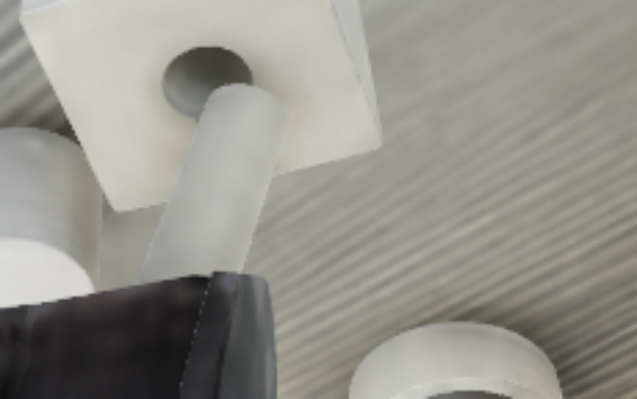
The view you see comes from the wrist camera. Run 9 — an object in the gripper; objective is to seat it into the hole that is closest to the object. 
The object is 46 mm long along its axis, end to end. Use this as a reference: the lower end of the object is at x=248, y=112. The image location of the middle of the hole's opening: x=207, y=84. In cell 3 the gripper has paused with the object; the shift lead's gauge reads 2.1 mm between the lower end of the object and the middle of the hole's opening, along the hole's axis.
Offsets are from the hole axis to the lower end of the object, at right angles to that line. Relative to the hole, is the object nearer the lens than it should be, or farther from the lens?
Farther

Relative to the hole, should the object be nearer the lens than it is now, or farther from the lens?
Nearer

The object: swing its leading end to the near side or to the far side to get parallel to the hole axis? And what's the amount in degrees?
Far side, 6°

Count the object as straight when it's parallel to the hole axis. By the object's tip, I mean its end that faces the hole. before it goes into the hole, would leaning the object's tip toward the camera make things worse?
yes

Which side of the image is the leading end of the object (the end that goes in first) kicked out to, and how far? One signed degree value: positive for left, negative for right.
-17°

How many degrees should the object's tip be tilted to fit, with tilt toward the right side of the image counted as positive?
-17°
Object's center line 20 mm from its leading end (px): x=194, y=261
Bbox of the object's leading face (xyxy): [207, 81, 289, 142]
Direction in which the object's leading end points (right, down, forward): [0.36, -0.63, 0.68]
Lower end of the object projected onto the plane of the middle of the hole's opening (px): x=247, y=99
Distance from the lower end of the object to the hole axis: 4.6 mm
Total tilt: 18°
